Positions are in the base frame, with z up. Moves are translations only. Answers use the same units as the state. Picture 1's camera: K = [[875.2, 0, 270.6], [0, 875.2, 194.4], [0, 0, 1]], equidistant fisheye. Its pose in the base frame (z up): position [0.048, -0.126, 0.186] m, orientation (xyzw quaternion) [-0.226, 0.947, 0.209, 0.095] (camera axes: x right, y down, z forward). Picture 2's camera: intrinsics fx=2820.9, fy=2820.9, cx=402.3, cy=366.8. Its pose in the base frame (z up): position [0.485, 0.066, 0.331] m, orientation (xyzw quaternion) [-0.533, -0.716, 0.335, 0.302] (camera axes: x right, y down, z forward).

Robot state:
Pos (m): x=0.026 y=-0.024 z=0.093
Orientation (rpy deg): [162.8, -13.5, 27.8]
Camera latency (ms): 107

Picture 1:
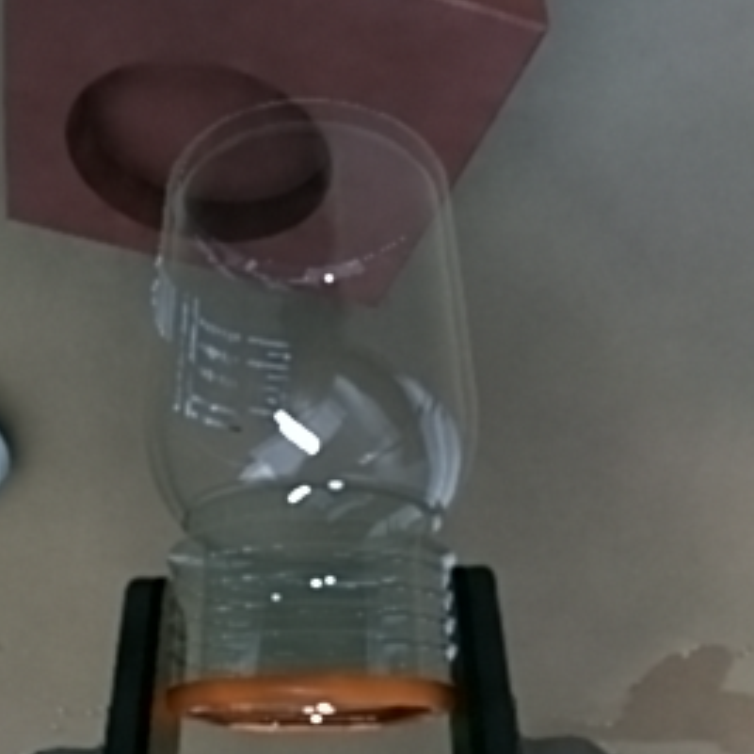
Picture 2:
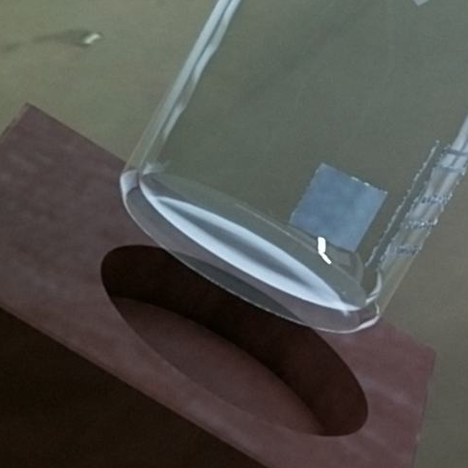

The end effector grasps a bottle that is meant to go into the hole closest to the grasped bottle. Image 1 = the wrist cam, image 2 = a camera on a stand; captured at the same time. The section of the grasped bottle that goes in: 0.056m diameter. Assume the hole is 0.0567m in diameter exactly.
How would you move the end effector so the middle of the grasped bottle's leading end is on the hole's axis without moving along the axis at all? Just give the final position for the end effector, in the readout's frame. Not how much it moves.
x=0.048 y=-0.016 z=0.097

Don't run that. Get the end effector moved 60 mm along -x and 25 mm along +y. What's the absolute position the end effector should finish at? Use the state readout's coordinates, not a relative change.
x=-0.034 y=0.001 z=0.093
